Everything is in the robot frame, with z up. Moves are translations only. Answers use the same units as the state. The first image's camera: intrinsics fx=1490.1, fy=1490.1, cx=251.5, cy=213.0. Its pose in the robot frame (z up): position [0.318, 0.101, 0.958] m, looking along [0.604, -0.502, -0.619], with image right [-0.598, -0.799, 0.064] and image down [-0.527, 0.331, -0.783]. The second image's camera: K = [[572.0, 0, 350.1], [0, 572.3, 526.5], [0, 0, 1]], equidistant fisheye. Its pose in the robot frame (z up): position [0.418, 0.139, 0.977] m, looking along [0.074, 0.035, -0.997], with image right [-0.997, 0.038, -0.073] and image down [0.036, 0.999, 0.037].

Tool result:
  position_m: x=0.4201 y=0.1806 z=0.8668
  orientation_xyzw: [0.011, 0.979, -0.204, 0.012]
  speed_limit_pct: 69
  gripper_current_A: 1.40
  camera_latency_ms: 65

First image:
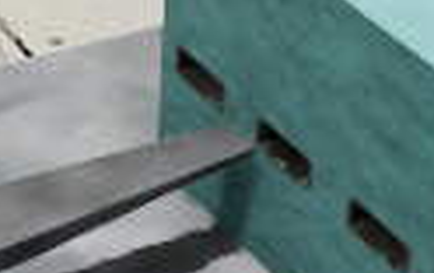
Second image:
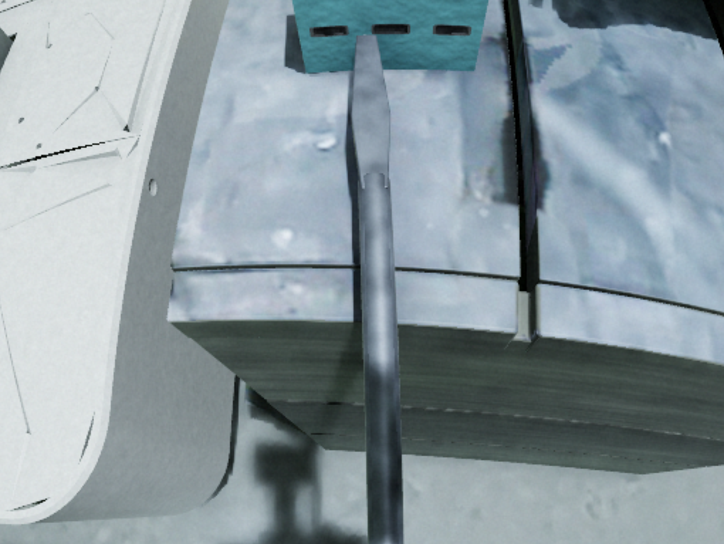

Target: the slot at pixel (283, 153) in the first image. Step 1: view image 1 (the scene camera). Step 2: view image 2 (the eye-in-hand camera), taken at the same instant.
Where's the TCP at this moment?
x=0.4201 y=0.1806 z=0.8668
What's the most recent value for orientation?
[0.011, 0.979, -0.204, 0.012]
